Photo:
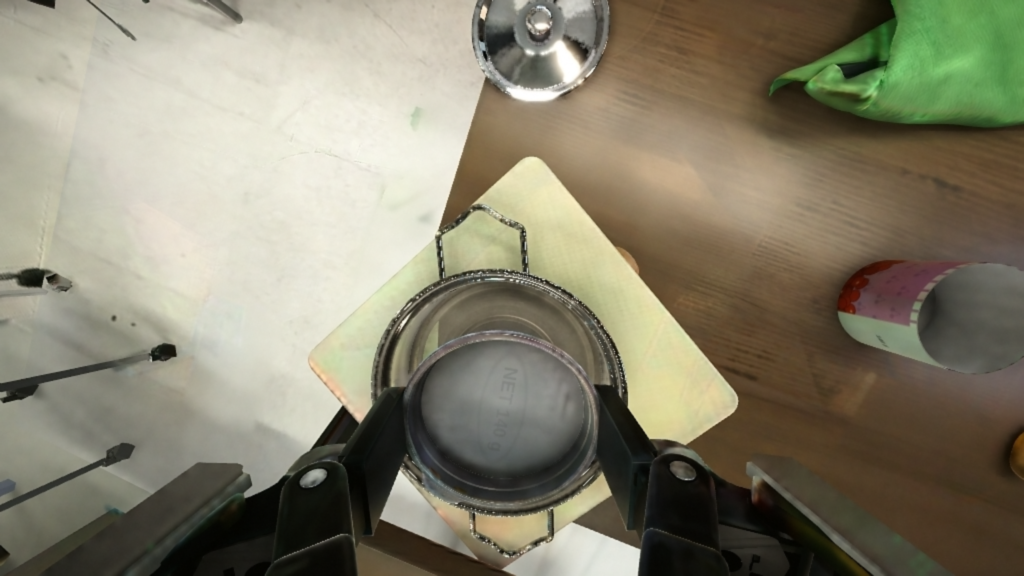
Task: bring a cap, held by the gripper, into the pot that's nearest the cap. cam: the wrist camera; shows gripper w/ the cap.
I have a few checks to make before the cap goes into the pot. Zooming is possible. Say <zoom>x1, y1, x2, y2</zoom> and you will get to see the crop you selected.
<zoom>290, 46, 820, 576</zoom>
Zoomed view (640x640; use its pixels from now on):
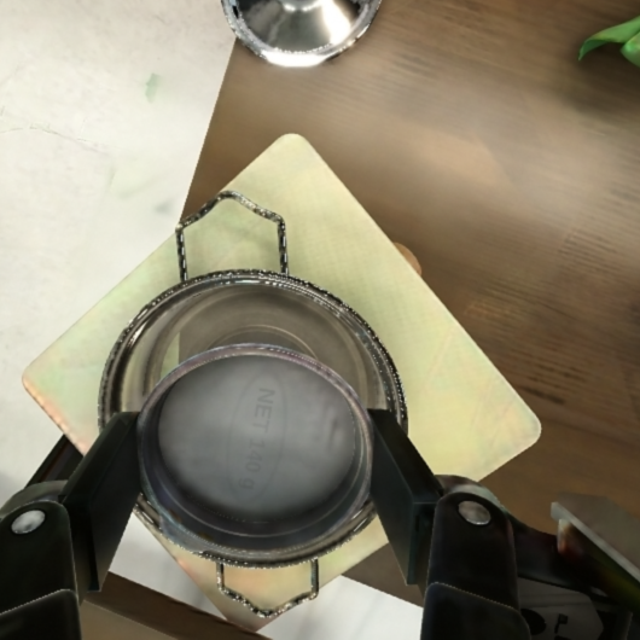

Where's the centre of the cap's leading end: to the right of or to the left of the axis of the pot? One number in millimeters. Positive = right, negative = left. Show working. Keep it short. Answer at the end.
Leading end at (256, 440), pot at (246, 425)
Gap along the axis ≈ 10.0 mm
Pushed straight in, it lands at (260, 425)
Its miss has a component of 12.9 px right
Scale that way ≈ 3.15 px/mm
Offset = 12.9 / 3.15 = 4.1 mm
Answer: 4.1

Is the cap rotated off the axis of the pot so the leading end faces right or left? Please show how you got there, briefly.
Leading end at (256, 440)
10 mm back along its center line: (253, 462)
If it were straight, that would be at (251, 458)
The difference has a component of 3.7 px right
At about 3.73 px/mm, that's 3.7 / 3.73 = 1.0 mm
Its rear end leans asin(1.0 / 10) = 6° that way, so its leading end points left
Answer: left

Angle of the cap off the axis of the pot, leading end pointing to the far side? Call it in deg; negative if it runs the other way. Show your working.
If it were straight, the cap would be seen about 28° from end-on
It's seen about 35° from end-on
Its rear end leans 35 - 28 = 7° to the far side, so its leading end points to the near side
Answer: -7

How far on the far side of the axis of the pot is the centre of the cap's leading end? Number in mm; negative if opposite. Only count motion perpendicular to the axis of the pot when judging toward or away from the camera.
-1.4

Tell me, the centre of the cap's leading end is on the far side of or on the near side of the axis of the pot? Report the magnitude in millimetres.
1.4 mm to the near side

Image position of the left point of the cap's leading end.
(158, 414)

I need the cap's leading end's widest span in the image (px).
201

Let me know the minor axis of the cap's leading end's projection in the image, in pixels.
174

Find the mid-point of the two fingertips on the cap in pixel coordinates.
(254, 429)

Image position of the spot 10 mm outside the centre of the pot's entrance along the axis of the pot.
(241, 440)
